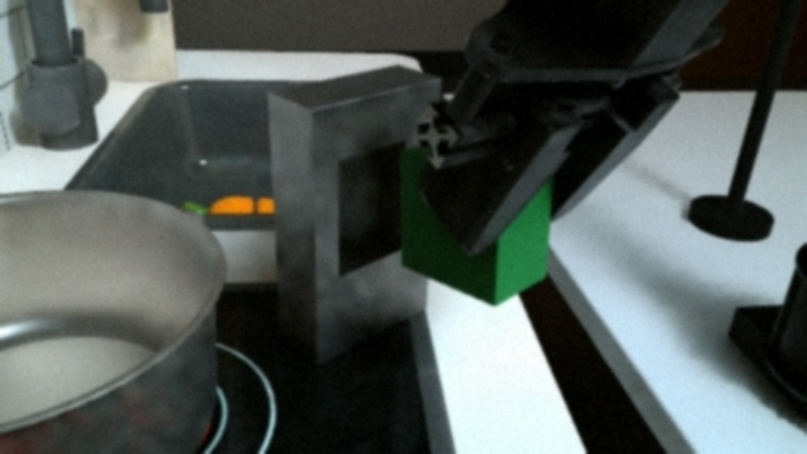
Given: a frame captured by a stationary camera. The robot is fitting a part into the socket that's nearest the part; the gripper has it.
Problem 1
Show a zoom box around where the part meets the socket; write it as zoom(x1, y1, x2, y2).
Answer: zoom(280, 50, 600, 370)
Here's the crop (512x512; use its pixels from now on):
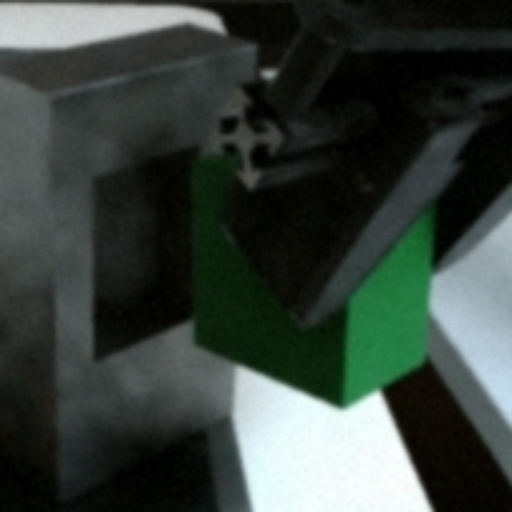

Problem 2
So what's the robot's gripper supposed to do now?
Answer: Swing the part's tail end 5 deg toward the bottom of the picture and 2 deg away from the viewer, pivoting on its leading end. Move the part 10.9 mm toward the bottom of the picture. Then guide it straight in.

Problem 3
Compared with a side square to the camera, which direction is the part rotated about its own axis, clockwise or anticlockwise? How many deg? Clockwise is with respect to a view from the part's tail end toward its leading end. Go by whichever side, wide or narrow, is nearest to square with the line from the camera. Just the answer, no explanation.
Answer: 28 deg anticlockwise

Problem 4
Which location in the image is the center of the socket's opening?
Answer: (146, 253)

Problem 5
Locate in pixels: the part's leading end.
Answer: (236, 238)

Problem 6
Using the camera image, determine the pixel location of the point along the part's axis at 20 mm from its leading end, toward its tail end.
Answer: (314, 264)

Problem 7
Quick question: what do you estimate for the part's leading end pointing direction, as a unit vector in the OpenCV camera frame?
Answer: [-0.71, -0.27, 0.65]

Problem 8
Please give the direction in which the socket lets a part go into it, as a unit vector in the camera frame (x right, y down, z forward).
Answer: [-0.70, -0.36, 0.62]

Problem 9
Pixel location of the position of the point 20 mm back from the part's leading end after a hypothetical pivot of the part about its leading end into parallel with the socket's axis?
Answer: (312, 273)

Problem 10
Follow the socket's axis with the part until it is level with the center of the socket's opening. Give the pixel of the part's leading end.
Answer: (170, 207)
